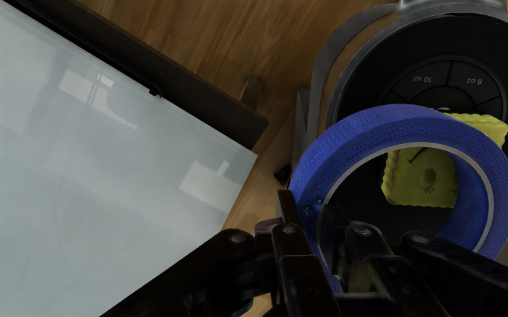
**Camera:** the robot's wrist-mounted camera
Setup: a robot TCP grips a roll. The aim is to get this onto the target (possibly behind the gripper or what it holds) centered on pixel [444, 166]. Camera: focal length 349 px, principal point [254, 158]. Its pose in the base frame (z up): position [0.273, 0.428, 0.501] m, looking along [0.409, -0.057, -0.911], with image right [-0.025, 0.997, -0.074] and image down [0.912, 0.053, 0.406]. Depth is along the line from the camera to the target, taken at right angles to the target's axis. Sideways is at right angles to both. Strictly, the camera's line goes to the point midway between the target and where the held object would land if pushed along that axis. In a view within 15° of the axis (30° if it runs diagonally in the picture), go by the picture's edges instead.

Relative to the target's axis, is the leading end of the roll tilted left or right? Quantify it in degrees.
left, 6.4 degrees
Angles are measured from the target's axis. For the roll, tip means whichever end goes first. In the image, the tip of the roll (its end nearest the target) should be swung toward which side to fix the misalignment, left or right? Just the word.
right
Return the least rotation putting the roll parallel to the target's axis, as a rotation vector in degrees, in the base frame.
[6, 3, 0]
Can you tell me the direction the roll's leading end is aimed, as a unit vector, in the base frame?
[0.05, -0.10, -0.99]
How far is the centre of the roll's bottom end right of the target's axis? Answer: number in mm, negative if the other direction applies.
-34.2
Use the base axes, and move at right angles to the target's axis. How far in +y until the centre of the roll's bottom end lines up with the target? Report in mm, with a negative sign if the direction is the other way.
30.1
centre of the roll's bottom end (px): [384, 200]
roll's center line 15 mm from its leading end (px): [396, 215]
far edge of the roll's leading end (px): [431, 261]
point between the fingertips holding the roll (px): [302, 210]
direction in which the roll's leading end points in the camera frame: [-0.03, -0.36, 0.93]
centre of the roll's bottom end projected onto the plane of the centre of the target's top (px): [380, 192]
